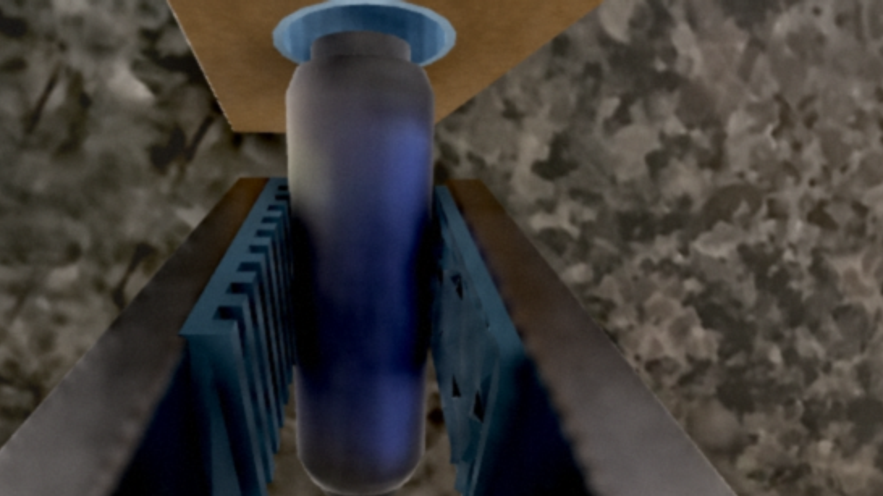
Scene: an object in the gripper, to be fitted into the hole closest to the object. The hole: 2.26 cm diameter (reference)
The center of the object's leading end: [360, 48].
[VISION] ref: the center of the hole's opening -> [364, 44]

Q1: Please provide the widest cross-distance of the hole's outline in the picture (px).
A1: 163
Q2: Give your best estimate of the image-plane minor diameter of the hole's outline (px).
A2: 68
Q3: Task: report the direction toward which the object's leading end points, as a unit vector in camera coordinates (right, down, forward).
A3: [0.01, -0.98, -0.20]
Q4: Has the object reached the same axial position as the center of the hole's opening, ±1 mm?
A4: yes
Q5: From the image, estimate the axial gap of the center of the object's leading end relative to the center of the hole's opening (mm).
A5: 0.5
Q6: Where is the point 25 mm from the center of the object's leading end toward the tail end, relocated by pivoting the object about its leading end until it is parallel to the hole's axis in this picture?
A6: [364, 227]
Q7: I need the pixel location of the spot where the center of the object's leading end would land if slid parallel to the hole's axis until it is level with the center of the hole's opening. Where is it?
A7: [360, 44]
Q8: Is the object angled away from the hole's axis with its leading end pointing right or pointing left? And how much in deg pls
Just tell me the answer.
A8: 1.1 degrees right
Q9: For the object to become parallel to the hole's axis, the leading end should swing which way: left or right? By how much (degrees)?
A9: 1.1 degrees left
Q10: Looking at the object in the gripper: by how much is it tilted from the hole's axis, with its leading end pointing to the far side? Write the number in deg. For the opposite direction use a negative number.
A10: -3.9
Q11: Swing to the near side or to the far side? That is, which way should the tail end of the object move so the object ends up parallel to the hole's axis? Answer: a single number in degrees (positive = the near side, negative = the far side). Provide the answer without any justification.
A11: 3.9
